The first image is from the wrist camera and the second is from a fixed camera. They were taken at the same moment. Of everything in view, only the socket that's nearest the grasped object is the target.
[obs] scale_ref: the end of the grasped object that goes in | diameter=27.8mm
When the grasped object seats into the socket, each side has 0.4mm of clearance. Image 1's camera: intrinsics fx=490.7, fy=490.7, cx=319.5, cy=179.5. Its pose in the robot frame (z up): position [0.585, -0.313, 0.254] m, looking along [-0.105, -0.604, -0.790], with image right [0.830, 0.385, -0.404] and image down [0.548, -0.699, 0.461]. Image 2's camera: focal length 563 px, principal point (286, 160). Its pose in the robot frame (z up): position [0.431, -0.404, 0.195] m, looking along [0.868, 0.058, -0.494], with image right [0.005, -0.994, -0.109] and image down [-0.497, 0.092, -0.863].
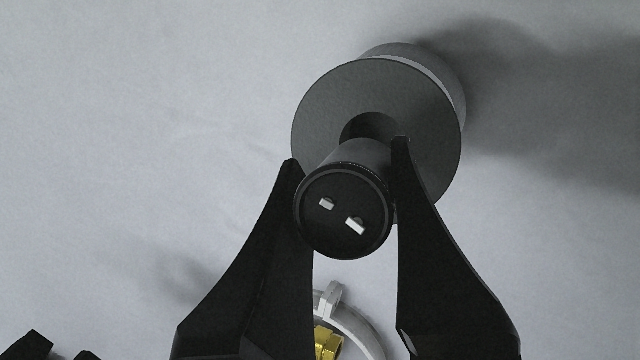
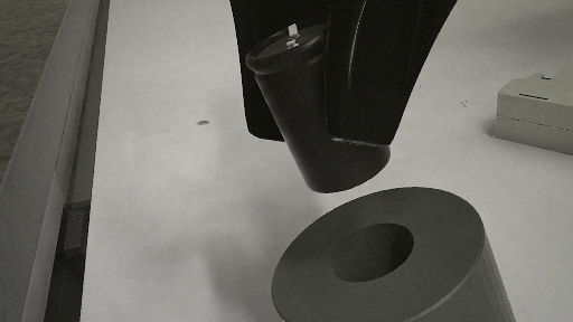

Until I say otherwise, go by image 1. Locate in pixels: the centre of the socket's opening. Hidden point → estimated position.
(372, 145)
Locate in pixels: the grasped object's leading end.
(363, 174)
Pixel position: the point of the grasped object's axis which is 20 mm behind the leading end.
(354, 190)
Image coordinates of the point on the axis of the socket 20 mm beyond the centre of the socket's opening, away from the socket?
(366, 156)
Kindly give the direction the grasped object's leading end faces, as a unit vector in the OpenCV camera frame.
[0.23, -0.26, 0.94]
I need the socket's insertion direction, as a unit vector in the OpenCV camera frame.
[0.22, -0.26, 0.94]
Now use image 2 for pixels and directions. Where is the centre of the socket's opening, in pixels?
(370, 251)
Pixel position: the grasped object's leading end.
(348, 168)
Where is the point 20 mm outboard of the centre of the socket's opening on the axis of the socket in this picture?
(348, 202)
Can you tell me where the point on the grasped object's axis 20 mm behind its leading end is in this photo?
(324, 112)
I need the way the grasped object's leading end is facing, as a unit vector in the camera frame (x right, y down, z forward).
[0.40, 0.82, 0.41]
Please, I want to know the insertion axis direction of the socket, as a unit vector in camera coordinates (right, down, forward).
[0.40, 0.82, 0.40]
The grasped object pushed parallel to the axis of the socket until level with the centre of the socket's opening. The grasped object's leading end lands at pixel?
(380, 242)
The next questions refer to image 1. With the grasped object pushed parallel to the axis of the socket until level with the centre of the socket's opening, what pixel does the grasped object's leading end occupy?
(373, 156)
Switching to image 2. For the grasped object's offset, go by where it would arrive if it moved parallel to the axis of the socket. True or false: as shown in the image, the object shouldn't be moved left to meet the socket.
False
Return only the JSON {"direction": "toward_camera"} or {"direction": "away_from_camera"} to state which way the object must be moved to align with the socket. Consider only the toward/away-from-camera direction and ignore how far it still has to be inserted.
{"direction": "toward_camera"}
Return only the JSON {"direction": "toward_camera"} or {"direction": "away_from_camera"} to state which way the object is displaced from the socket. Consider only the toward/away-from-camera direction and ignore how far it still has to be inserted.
{"direction": "away_from_camera"}
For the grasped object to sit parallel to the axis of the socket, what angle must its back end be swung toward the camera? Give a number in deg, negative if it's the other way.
0
